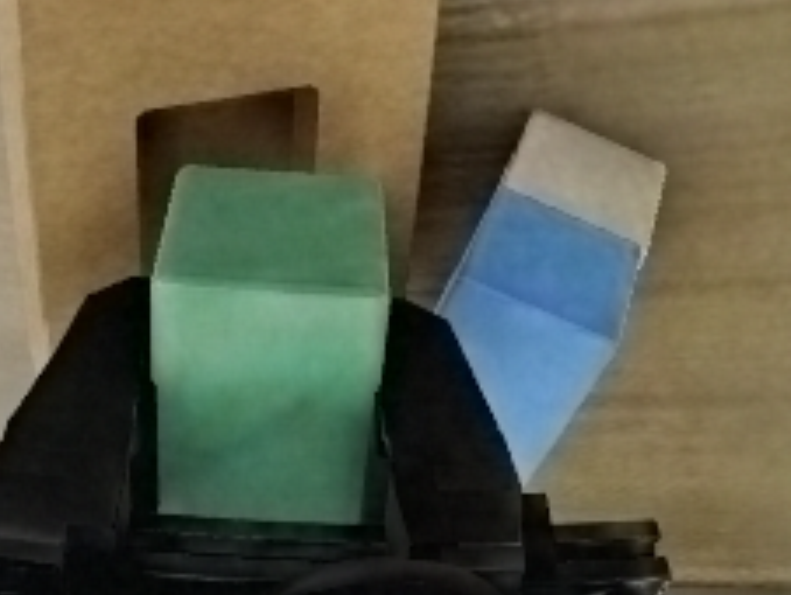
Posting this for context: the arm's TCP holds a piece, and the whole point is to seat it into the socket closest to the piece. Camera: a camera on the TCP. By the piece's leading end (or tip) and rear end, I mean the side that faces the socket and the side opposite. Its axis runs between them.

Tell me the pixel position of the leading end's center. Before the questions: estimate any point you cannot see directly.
[271, 329]

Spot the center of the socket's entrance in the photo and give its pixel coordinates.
[228, 245]

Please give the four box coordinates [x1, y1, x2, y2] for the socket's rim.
[134, 82, 321, 384]

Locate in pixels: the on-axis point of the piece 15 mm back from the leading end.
[266, 392]

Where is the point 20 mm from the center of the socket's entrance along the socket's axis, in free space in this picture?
[267, 323]

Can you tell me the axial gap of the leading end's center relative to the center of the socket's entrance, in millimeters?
21.6 mm

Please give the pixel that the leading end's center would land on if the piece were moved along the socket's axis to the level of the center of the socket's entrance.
[228, 245]

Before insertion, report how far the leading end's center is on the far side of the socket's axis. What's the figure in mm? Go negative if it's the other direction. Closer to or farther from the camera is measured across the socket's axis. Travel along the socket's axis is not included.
-0.1

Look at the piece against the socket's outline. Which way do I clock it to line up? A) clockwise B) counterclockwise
B

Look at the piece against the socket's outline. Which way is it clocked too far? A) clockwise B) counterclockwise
A

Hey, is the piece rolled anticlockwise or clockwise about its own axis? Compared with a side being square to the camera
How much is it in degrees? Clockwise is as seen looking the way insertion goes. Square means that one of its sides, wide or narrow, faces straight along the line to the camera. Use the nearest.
anticlockwise, 1°

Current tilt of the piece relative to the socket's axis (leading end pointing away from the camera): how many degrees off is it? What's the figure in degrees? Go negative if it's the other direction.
+14

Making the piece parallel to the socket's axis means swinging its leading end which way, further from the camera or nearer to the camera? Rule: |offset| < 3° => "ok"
nearer
